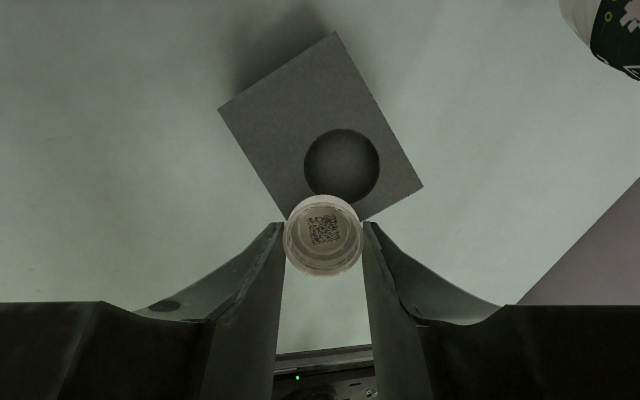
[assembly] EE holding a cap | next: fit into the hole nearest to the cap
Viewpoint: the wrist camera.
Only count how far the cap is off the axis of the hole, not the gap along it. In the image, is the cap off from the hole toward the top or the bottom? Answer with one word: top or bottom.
bottom
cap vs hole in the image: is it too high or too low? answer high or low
low
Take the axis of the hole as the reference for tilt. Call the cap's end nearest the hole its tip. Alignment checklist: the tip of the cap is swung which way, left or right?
left
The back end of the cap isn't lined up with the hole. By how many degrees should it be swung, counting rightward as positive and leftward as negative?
-3°
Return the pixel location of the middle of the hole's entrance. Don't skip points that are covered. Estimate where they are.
(341, 167)
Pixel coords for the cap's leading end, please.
(323, 228)
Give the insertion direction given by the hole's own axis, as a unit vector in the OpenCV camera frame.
[0.08, -0.19, 0.98]
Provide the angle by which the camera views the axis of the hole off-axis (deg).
7°
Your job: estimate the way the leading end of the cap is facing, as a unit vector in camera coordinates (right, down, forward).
[0.03, -0.26, 0.96]
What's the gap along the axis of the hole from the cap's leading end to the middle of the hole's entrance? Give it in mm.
Unclear when looking along the axis: roughly 16 to 33 mm. A look from the side would help.
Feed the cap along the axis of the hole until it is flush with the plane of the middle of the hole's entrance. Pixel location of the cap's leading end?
(326, 217)
